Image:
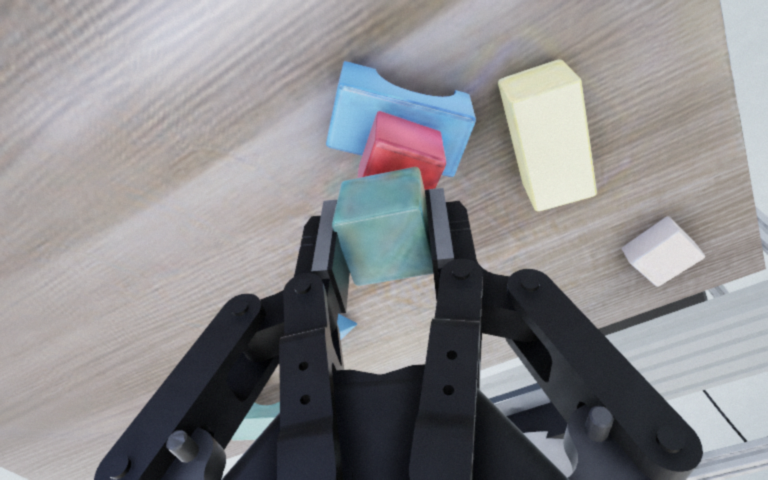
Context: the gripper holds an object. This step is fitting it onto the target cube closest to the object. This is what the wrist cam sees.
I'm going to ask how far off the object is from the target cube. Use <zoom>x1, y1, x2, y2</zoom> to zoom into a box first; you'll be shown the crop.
<zoom>310, 80, 530, 300</zoom>
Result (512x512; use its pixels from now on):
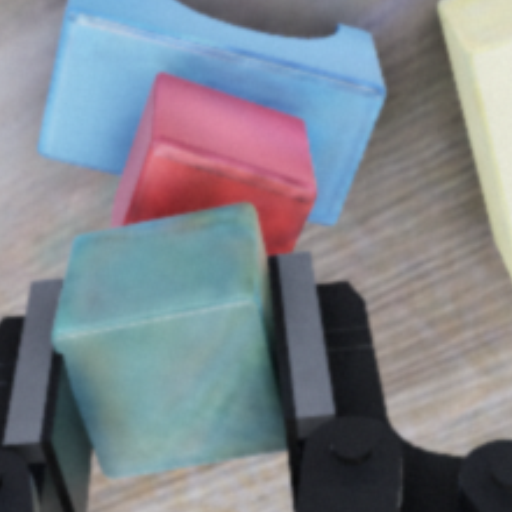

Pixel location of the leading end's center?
(182, 290)

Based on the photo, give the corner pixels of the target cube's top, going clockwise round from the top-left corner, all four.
(151, 141), (322, 196), (258, 329), (100, 283)

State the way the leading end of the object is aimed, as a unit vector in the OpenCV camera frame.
[0.03, -0.60, 0.80]

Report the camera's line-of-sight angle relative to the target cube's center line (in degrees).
31°

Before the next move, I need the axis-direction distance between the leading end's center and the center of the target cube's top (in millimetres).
6.5 mm

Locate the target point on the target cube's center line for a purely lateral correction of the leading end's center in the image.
(209, 261)

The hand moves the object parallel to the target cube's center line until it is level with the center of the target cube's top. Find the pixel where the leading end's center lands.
(182, 270)

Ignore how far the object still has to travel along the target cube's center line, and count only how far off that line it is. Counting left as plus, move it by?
-4.5 mm

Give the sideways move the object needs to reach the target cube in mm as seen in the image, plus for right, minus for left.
+4.5 mm

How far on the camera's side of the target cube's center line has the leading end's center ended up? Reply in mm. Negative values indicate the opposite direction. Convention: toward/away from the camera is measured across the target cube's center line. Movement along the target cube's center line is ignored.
-5.7

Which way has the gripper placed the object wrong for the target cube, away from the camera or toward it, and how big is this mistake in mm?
Away from the camera, 5.7 mm.

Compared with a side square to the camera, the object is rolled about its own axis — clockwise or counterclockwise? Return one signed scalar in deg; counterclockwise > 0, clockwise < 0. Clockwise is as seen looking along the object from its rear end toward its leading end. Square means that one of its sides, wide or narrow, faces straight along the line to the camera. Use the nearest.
15

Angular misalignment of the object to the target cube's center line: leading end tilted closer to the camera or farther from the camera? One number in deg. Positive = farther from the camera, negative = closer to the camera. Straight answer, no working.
0

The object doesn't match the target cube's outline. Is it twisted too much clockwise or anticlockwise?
anticlockwise

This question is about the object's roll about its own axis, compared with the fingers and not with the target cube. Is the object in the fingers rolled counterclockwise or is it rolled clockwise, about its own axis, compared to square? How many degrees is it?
counterclockwise, 6°

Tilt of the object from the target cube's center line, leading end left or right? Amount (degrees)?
right, 1°
